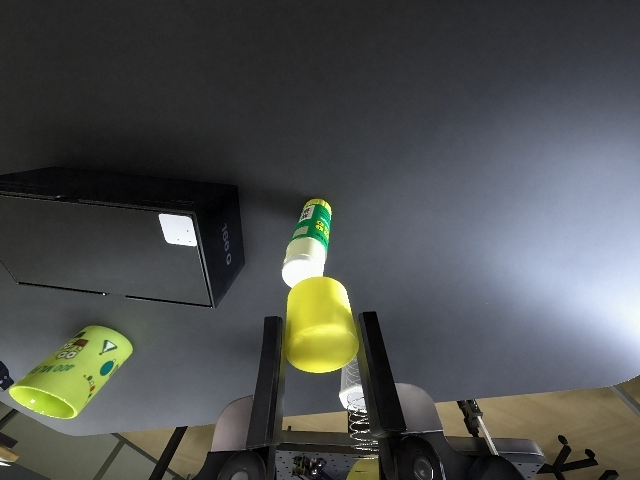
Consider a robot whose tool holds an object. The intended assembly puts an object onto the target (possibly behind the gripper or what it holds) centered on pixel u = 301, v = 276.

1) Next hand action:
Tilt the object's back end 8.9° left, pivoting on its leading end. Move the object 11.8 mm left and 6.3 mm to the far side. Then guide it straight on.
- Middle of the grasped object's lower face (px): [317, 299]
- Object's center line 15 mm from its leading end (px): [319, 323]
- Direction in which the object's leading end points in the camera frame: [-0.07, -0.49, 0.87]
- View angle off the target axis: 39.3°
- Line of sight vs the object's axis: 44.6°
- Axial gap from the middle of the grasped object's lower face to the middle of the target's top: 23.8 mm
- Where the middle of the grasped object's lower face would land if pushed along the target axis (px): [321, 271]
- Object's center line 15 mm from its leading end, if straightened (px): [314, 323]
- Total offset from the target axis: 13.4 mm
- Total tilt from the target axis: 9.0°
